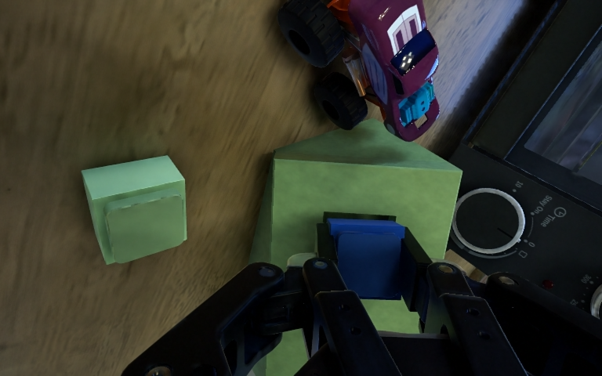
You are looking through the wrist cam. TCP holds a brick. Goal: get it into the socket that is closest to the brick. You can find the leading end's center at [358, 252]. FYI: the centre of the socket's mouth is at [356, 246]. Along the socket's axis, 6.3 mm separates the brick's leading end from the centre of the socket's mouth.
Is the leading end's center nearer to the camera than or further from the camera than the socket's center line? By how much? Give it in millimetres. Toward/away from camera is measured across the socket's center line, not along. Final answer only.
0 mm
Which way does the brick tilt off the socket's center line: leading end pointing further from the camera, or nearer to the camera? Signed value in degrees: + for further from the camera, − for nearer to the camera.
+15
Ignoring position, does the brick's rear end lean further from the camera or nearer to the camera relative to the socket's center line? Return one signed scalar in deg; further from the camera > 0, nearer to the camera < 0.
-15
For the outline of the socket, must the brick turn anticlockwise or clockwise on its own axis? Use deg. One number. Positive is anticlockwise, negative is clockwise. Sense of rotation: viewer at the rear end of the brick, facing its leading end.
-1
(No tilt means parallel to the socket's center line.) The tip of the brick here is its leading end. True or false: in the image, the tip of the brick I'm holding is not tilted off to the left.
False
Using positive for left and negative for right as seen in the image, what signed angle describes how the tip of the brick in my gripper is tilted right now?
6°
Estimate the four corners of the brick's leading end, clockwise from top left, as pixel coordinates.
[326, 218], [392, 220], [389, 286], [323, 284]
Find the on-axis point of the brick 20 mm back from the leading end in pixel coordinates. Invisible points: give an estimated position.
[366, 262]
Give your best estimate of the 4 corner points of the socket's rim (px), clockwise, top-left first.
[323, 211], [396, 215], [386, 279], [317, 275]
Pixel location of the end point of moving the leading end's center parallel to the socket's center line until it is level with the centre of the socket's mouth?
[356, 246]
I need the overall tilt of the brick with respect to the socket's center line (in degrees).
16°
